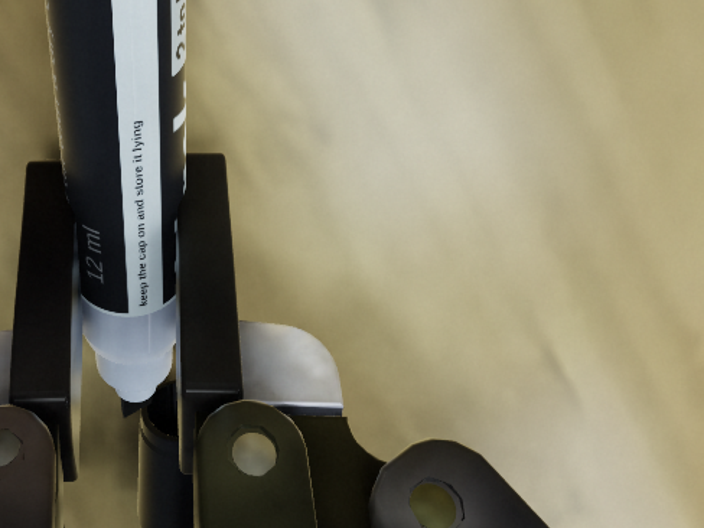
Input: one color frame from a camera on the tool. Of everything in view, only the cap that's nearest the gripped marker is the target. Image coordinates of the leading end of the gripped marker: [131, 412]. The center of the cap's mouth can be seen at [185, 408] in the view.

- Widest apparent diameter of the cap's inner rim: 75 px
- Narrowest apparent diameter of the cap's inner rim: 55 px
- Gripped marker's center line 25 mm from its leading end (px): [125, 307]
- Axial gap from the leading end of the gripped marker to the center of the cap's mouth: 5 mm
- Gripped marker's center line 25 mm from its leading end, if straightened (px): [123, 285]
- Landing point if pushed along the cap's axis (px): [133, 435]

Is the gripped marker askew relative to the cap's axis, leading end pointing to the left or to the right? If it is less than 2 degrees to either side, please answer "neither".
neither

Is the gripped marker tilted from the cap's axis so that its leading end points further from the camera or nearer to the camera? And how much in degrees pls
11 degrees further

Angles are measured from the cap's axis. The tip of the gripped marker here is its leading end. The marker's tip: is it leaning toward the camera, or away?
away

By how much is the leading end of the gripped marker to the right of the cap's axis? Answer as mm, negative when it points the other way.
-9

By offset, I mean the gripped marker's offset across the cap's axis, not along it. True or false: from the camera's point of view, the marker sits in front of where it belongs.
True
